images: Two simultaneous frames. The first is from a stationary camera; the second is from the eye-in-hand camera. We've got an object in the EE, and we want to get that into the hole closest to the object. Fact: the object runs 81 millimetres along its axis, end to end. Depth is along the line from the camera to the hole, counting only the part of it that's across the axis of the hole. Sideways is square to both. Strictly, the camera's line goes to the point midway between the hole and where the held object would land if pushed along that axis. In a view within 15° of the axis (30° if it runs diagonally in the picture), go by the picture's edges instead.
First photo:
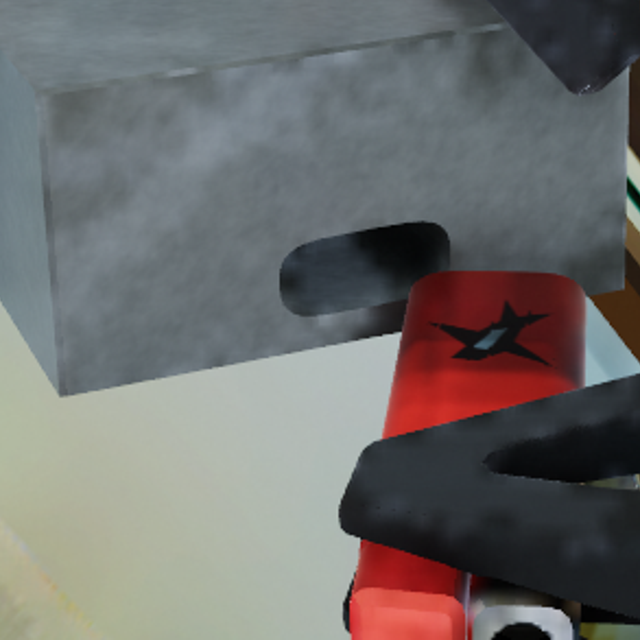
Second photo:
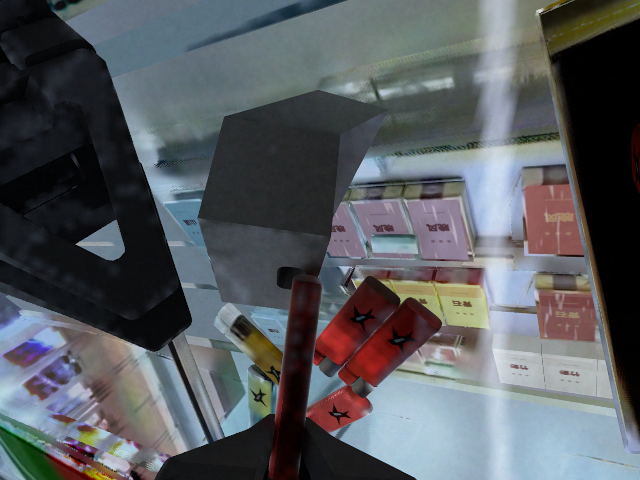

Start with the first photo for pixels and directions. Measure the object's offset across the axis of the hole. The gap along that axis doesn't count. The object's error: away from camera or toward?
Away from the camera.
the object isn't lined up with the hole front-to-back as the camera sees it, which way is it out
back, away from the camera
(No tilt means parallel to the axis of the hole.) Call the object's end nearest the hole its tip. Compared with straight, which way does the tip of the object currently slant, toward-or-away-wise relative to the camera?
Away from the camera
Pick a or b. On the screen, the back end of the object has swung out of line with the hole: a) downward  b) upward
a
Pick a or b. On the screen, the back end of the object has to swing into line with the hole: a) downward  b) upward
b
